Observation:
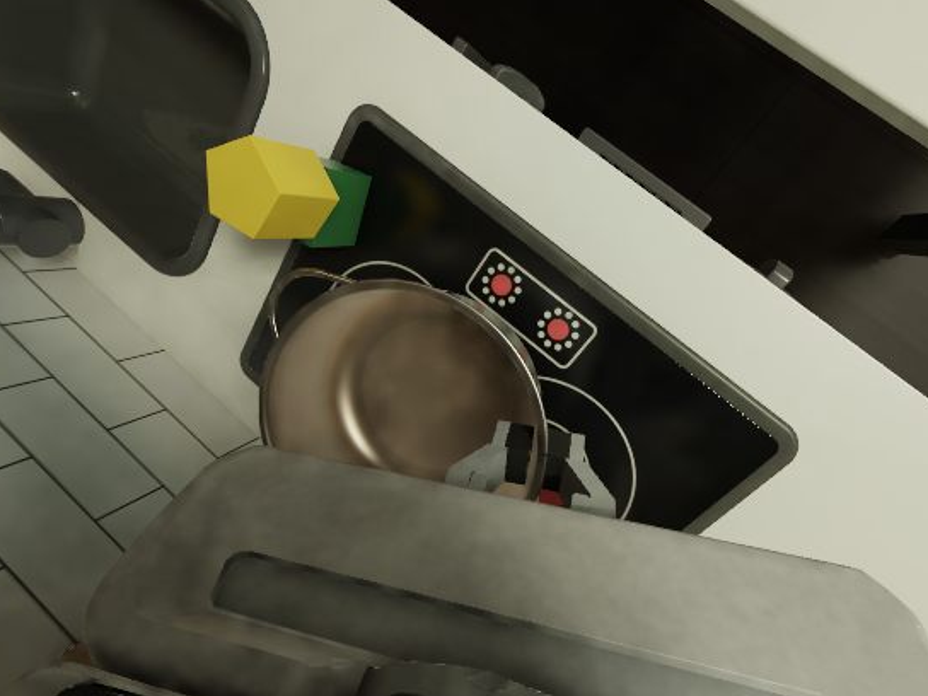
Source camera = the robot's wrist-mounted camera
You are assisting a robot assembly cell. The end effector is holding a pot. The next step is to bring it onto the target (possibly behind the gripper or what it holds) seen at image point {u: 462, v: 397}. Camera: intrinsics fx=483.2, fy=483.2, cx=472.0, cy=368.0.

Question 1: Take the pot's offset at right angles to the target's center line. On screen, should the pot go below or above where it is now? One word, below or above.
below

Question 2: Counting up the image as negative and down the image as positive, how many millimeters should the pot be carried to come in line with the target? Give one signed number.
+11.1 mm

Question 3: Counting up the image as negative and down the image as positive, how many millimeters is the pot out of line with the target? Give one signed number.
-11.1 mm

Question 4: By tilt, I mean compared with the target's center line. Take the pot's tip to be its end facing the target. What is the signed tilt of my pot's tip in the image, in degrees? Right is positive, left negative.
-6.9°

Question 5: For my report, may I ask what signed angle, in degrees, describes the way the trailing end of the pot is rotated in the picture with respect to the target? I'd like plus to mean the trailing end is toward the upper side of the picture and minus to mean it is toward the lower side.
+1.9°

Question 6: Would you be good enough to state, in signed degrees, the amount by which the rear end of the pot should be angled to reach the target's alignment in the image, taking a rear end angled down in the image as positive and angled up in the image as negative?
+1.9°

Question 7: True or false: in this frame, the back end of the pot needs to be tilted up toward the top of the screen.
False
